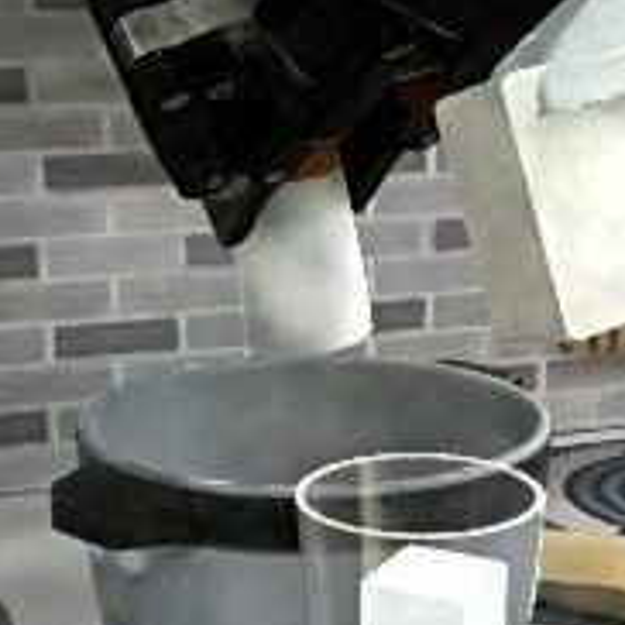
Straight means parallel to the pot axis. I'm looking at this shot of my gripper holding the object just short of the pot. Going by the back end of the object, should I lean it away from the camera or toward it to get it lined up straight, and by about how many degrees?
Away from the camera, 4.1°
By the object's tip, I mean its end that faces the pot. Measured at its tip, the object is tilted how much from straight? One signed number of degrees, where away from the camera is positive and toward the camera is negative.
+4.1°
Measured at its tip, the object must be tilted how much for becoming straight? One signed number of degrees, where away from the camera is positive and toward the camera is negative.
-4.1°
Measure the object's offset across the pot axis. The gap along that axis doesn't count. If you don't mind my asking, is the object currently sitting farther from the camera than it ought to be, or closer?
farther
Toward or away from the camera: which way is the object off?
Away from the camera
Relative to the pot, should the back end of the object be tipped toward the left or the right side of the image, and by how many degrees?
Toward the right side, 7.4 degrees
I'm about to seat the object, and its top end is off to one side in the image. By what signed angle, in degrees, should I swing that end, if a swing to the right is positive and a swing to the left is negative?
7.4°
